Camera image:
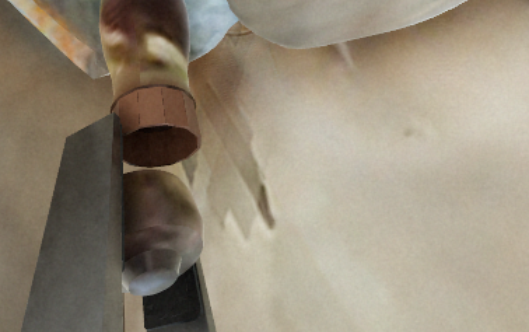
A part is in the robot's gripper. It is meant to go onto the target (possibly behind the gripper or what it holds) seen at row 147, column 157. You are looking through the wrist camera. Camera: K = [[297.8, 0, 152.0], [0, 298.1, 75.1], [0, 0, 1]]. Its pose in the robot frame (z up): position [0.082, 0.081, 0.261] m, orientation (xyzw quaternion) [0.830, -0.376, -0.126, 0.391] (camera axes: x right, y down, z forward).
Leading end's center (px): [136, 207]
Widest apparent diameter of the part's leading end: 111 px
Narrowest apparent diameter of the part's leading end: 67 px
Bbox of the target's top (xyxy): [112, 123, 201, 167]
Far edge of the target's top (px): [157, 167]
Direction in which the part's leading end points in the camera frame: [-0.24, -0.51, 0.83]
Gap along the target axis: 2.04 cm
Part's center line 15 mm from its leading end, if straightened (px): [138, 252]
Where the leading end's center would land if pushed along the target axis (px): [134, 157]
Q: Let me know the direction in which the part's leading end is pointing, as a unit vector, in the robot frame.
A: [-0.31, -0.08, -0.95]
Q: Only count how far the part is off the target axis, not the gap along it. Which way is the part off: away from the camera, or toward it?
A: away
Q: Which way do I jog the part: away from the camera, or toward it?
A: toward
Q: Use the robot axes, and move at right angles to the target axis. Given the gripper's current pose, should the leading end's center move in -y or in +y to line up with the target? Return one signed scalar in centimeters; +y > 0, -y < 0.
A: -0.23
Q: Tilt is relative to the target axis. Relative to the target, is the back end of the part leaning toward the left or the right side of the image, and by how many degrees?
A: Toward the right side, 9 degrees
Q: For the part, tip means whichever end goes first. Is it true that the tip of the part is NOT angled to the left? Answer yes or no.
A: no
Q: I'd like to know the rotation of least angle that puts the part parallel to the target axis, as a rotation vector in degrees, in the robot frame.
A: [5, -18, 0]
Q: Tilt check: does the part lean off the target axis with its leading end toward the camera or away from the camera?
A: Away
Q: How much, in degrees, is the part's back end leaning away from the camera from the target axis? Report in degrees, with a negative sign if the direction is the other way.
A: -16
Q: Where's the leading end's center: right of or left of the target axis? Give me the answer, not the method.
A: Left
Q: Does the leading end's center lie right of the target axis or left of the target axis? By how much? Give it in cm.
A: 0.98 cm left
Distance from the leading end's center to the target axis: 1.18 cm
